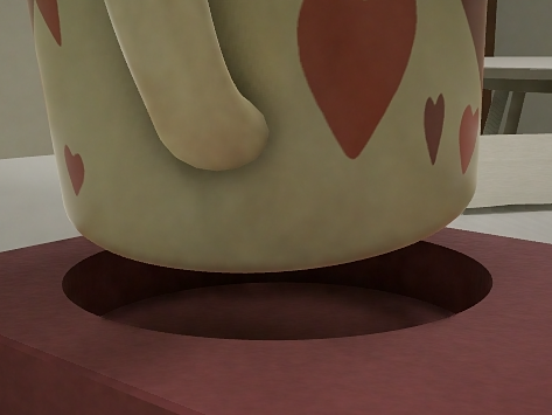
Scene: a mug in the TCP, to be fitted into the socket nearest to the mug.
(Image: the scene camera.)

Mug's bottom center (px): [271, 194]
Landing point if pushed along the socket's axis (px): [272, 259]
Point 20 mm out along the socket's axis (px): [277, 167]
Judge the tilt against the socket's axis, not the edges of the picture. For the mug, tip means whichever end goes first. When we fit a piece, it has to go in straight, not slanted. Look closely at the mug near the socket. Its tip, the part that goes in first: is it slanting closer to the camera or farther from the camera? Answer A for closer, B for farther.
B
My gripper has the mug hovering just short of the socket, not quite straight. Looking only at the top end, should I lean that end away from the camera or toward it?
Away from the camera.
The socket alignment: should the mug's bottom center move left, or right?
Right
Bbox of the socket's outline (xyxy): [62, 226, 492, 340]
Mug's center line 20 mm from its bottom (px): [265, 94]
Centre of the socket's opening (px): [278, 270]
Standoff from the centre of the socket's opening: 13.2 mm
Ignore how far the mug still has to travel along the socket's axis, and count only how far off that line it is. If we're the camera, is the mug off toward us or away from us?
away from us
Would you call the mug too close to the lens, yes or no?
No
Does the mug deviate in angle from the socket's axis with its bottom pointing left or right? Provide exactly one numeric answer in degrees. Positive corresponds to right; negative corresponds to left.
+3
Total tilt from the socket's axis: 10°
